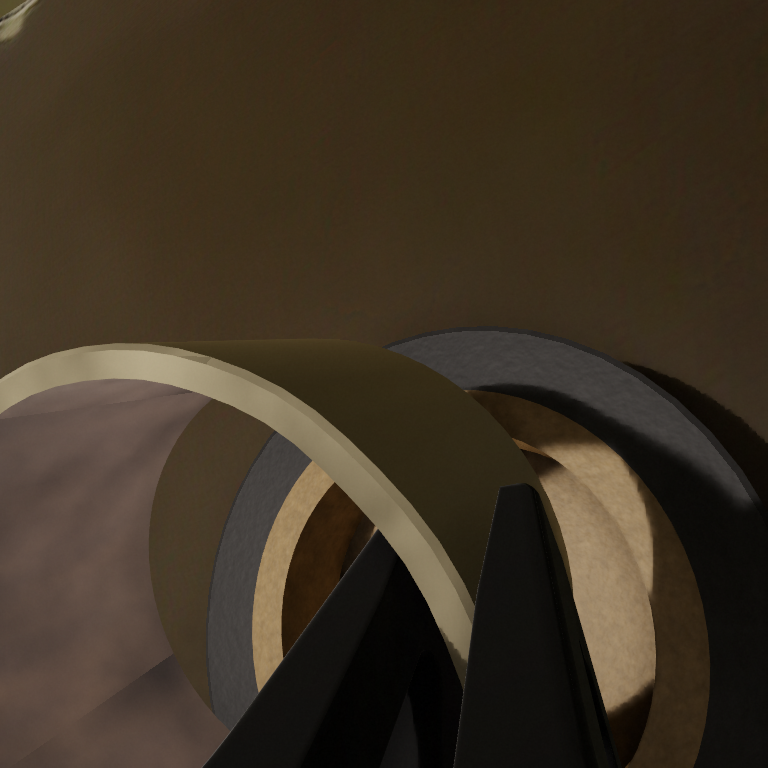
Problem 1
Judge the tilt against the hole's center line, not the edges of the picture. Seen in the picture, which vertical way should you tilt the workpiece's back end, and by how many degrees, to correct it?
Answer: Up, 20°
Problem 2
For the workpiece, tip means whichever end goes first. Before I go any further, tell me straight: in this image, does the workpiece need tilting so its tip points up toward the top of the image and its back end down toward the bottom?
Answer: No
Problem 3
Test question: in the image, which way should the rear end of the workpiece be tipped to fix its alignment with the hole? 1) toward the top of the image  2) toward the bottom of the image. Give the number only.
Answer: 1
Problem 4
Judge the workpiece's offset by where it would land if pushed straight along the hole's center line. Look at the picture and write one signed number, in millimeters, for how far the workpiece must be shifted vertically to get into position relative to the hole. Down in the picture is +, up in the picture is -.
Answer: +10.0 mm
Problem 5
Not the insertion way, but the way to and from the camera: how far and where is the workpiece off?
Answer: 3.5 mm too far from the camera
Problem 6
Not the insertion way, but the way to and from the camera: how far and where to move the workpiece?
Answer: 3.5 mm closer to the camera
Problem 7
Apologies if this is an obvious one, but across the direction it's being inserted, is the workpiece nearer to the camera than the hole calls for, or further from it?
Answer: further
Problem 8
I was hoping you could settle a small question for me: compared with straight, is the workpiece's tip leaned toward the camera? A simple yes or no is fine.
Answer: No
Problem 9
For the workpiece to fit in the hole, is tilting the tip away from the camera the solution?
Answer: No
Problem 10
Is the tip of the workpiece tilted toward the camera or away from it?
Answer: away
